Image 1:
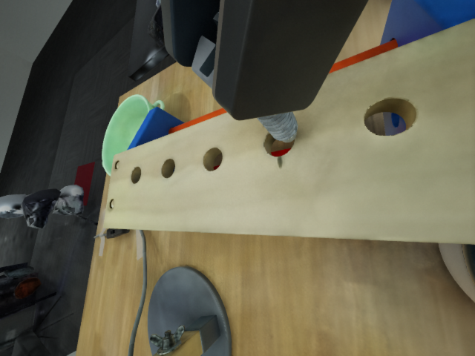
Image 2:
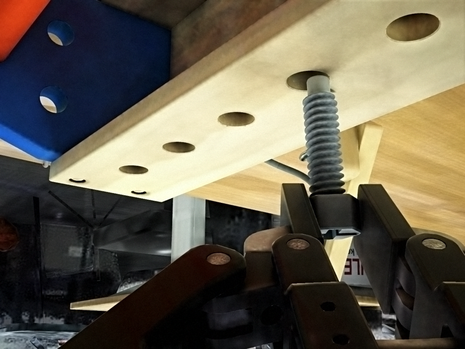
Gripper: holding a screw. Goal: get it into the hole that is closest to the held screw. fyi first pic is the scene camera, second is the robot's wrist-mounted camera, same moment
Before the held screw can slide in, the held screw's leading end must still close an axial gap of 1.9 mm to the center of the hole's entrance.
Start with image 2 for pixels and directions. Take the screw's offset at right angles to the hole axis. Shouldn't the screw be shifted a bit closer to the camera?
No

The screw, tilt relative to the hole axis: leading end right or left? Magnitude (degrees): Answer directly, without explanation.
left, 1°
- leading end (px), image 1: (288, 135)
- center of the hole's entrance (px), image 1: (278, 141)
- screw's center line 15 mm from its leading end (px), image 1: (279, 121)
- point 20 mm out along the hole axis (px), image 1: (263, 122)
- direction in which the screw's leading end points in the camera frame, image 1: [0.49, 0.14, 0.86]
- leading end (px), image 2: (317, 79)
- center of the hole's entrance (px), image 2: (308, 81)
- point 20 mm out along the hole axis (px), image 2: (310, 136)
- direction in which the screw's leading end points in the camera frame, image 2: [-0.03, -0.95, 0.30]
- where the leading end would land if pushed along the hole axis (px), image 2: (317, 74)
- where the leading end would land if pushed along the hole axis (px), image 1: (289, 137)
